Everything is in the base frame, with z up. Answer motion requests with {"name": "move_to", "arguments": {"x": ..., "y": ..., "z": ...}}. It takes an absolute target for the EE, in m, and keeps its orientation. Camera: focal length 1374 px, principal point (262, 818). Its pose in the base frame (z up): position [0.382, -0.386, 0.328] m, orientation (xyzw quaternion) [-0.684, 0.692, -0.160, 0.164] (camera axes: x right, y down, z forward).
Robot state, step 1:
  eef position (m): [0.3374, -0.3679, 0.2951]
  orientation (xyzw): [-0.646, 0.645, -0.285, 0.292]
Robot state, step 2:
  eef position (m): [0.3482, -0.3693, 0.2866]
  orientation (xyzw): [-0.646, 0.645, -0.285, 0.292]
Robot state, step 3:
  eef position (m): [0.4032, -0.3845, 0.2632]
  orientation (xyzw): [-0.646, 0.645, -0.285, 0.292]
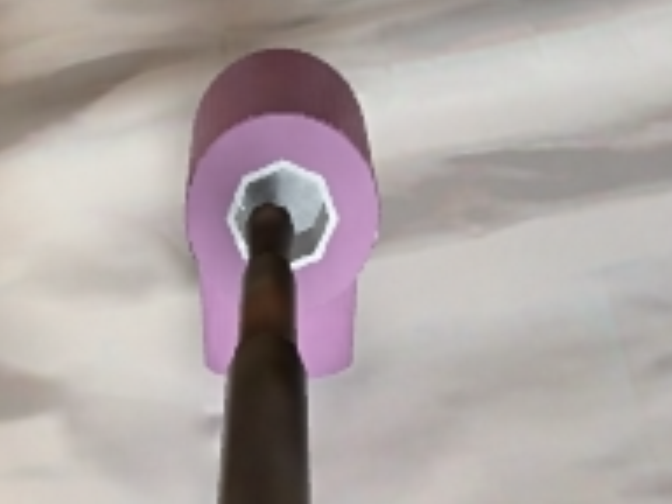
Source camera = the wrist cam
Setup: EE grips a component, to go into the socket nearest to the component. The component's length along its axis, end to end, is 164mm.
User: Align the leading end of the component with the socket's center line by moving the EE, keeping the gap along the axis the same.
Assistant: {"name": "move_to", "arguments": {"x": 0.4032, "y": -0.3863, "z": 0.2631}}
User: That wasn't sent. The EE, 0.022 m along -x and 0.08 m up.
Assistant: {"name": "move_to", "arguments": {"x": 0.3812, "y": -0.3845, "z": 0.3432}}
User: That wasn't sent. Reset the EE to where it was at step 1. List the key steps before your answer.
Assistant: Now at [0.4032, -0.3845, 0.2632]
Move by [-0.0658, 0.0166, 0.0319]
x: 0.4032 - 0.0658 = 0.3374
y: -0.3845 + 0.0166 = -0.3679
z: 0.2632 + 0.0319 = 0.2951
Final answer: {"name": "move_to", "arguments": {"x": 0.3374, "y": -0.3679, "z": 0.2951}}
